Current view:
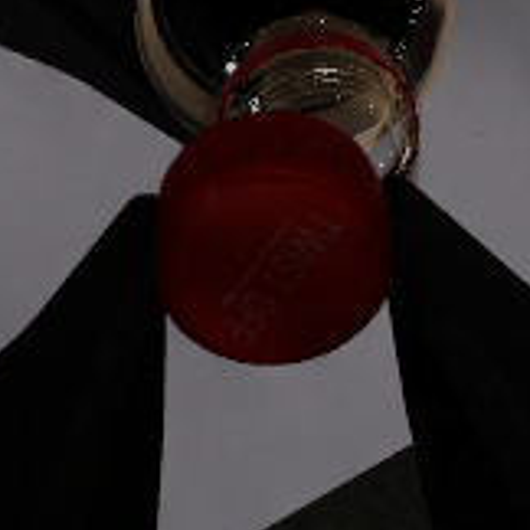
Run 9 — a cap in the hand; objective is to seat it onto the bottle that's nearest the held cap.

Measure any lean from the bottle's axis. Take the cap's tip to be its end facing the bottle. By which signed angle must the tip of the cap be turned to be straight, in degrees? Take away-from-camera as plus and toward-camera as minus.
+2°
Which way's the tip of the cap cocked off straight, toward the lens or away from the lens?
Toward
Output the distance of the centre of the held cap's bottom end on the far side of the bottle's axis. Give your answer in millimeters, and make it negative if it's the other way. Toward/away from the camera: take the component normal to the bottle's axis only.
2.2
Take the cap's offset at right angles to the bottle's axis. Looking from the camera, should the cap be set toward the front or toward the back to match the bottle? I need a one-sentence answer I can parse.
It should be set toward the front.
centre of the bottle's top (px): (325, 181)
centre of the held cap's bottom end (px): (270, 208)
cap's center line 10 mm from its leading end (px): (274, 259)
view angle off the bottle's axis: 32°
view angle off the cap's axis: 36°
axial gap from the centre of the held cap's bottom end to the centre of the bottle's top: 1.2 mm
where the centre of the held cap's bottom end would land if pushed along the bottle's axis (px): (270, 203)
